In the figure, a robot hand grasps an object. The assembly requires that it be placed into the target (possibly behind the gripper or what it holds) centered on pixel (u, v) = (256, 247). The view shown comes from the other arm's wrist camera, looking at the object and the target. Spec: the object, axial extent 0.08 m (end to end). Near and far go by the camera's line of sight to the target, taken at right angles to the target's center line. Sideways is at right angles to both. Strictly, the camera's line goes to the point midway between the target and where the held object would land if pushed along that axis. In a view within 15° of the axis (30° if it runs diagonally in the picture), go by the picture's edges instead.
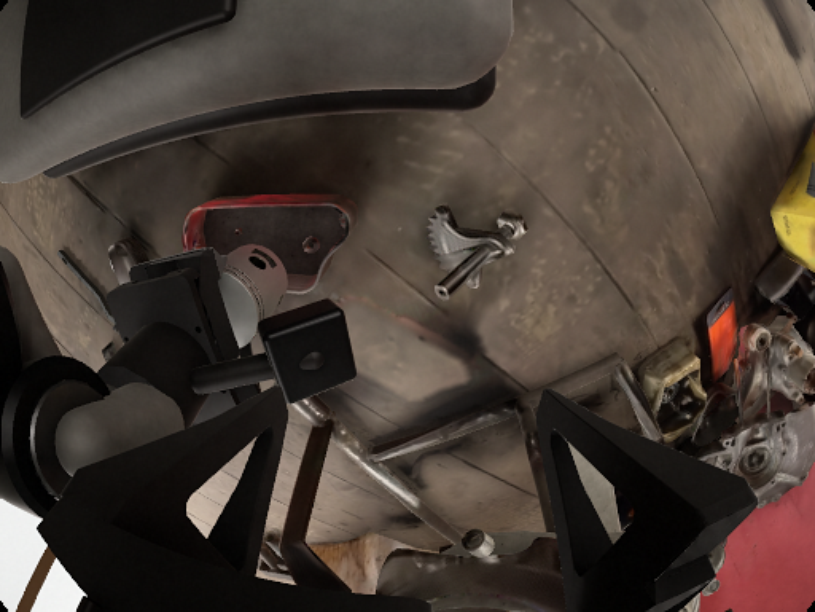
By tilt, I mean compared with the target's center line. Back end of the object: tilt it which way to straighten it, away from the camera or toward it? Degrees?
Away from the camera, 2.9°
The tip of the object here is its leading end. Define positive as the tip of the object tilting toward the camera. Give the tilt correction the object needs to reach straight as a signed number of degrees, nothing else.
2.9
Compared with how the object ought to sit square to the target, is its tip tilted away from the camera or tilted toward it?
Away from the camera
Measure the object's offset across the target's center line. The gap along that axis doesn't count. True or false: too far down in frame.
True
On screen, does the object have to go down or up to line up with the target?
Up
